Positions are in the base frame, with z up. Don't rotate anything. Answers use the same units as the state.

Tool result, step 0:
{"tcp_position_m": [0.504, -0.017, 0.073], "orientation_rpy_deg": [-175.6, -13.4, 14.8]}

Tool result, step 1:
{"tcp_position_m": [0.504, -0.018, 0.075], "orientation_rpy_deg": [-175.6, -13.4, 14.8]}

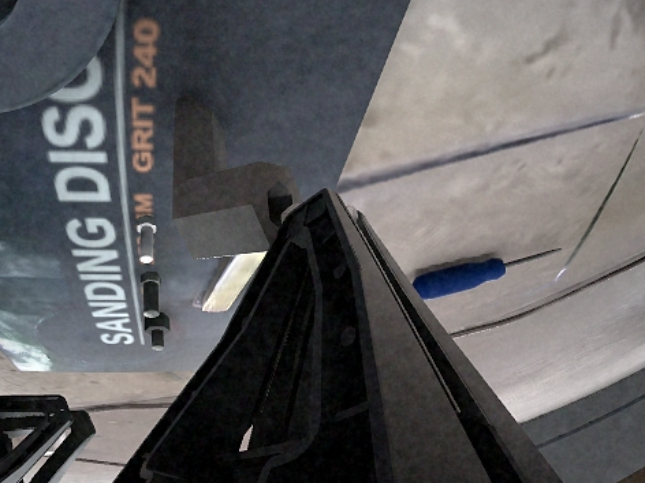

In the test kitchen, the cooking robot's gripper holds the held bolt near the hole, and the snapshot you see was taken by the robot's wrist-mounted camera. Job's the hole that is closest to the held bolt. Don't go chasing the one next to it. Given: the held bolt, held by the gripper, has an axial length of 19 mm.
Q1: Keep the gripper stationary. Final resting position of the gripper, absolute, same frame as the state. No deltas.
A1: [0.504, -0.018, 0.075]
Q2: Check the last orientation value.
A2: [-175.6, -13.4, 14.8]
